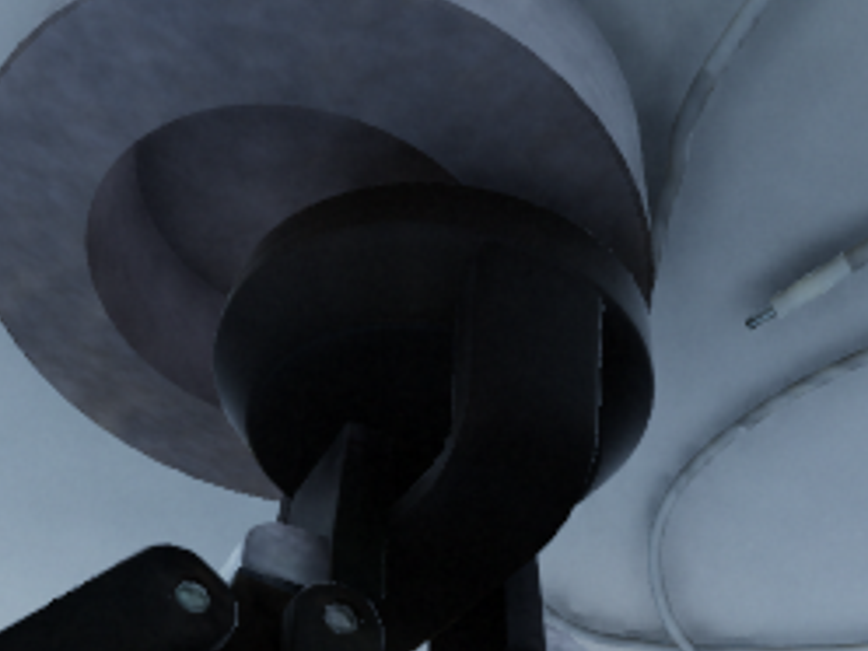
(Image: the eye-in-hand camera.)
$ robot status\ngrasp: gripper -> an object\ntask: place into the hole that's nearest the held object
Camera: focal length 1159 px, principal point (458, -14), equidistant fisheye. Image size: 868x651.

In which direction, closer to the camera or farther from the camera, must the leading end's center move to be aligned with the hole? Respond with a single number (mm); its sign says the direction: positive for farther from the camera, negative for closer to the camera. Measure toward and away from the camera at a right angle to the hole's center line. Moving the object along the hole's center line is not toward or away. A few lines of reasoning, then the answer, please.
Leading end at (437, 348), hole at (291, 285)
Gap along the axis ≈ 2.9 mm
Pushed straight in, it lands at (438, 337)
Its miss has a component of 22.2 px farther from the camera
Scale that way ≈ 4.04 px/mm
Offset = 22.2 / 4.04 = 5.5 mm
Final answer: -5.5
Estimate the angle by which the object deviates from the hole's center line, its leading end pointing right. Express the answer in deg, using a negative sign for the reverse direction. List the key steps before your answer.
Leading end at (437, 348)
50 mm back along its center line: (407, 573)
If it were straight, that would be at (410, 570)
The difference has a component of 2.0 px left
At about 6.71 px/mm, that's 2.0 / 6.71 = 0.3 mm
Its back end leans asin(0.3 / 50) = 0° that way
Final answer: 0
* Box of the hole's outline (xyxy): [85, 104, 508, 431]
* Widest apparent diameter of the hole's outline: 431 px
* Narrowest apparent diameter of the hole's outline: 316 px
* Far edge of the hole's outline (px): (271, 426)
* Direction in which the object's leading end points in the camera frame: [0.08, -0.44, 0.89]
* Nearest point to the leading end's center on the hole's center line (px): (288, 295)
